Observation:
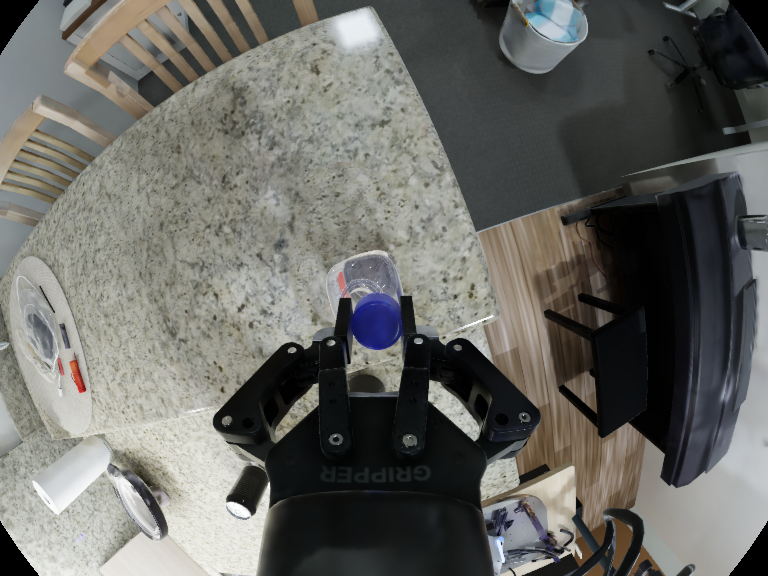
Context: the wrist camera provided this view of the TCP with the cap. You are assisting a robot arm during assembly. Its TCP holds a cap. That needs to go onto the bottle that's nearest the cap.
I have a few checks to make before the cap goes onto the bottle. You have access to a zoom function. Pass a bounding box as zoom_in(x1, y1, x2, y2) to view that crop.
zoom_in(290, 240, 420, 370)
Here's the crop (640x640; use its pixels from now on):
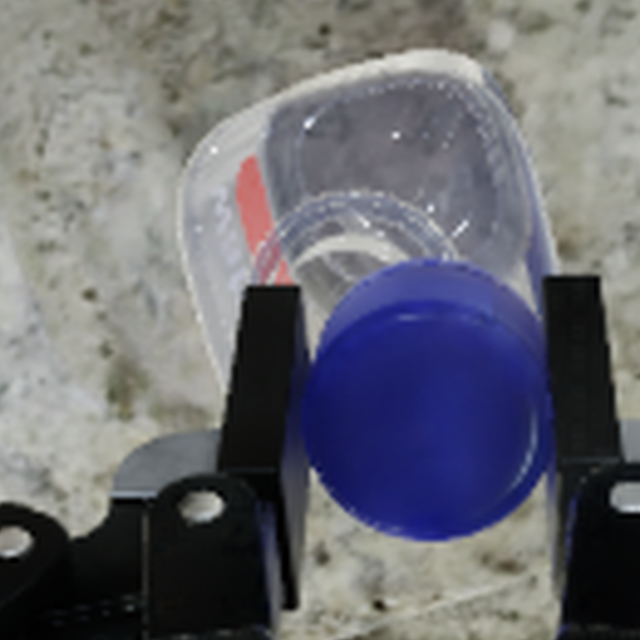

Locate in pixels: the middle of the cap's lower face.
(432, 372)

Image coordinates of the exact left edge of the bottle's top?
(254, 328)

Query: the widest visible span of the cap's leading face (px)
237

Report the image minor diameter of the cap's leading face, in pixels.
225

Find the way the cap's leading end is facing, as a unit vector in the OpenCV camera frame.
[0.00, -0.20, 0.98]

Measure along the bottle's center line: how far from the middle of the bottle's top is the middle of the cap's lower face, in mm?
Can't tell exactly from nearly end-on: probably 0 to 20 mm. A look from the side would help.

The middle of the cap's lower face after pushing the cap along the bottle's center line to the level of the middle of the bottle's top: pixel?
(434, 354)

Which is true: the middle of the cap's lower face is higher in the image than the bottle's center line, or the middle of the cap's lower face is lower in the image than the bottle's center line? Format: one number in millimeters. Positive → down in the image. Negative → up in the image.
3.5

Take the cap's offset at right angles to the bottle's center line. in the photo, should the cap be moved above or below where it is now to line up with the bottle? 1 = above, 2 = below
1

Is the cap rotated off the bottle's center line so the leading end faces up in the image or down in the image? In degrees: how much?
3° up
